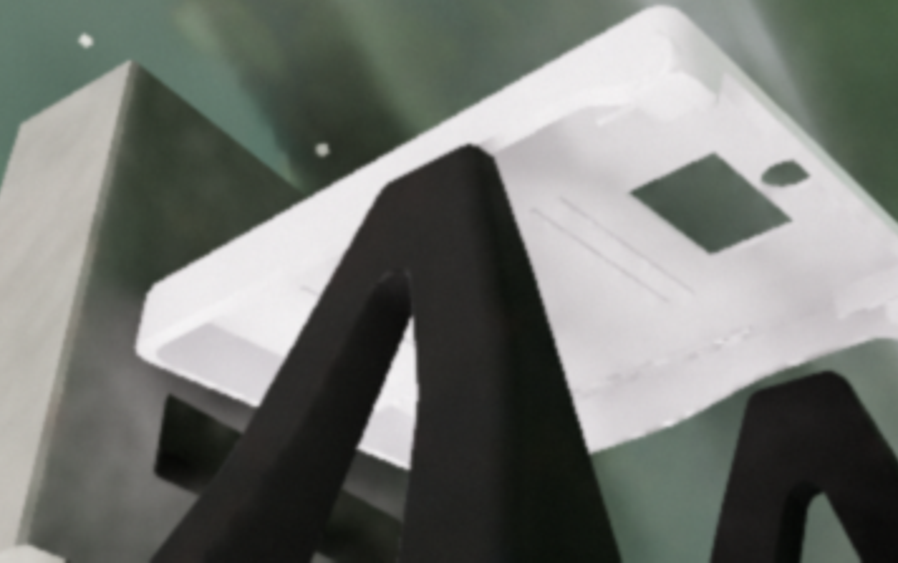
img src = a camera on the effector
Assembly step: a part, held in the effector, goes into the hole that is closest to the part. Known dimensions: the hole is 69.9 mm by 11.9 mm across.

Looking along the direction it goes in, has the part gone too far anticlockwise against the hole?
Yes
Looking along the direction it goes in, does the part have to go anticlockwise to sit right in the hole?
No
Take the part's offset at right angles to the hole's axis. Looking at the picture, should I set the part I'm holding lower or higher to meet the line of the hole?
lower
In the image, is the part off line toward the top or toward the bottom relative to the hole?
Toward the top
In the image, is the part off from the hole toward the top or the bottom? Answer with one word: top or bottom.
top
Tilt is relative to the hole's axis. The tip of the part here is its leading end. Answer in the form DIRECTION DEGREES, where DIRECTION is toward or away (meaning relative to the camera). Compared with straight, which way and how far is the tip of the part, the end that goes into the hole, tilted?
away 9.4
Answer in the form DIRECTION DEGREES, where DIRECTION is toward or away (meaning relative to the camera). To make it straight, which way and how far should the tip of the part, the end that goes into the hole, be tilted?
toward 9.4
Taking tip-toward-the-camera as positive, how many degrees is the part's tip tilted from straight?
-9.4 degrees
